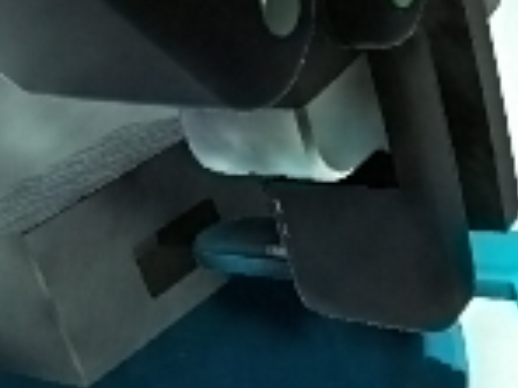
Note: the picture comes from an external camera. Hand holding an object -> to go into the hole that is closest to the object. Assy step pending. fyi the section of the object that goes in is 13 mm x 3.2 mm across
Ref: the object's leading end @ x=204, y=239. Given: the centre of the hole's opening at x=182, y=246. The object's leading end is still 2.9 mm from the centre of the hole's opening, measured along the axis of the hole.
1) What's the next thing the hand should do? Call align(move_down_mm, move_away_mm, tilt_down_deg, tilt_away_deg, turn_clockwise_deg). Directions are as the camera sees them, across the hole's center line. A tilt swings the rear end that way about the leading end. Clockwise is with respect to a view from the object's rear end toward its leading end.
align(1.1, -1.9, -4, -3, 0)
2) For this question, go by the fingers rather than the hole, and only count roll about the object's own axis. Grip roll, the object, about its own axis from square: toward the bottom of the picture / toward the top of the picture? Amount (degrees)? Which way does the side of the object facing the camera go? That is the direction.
up, 7°
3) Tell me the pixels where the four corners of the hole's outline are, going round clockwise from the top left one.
x=130, y=248, x=211, y=194, x=229, y=244, x=151, y=301
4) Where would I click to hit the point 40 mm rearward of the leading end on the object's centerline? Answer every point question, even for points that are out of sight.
x=434, y=258
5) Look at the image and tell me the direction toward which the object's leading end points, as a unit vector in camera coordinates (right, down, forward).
[-0.74, 0.04, 0.67]
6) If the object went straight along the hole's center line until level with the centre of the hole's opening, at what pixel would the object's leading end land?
x=191, y=239
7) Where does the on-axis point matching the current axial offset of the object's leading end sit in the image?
x=195, y=246
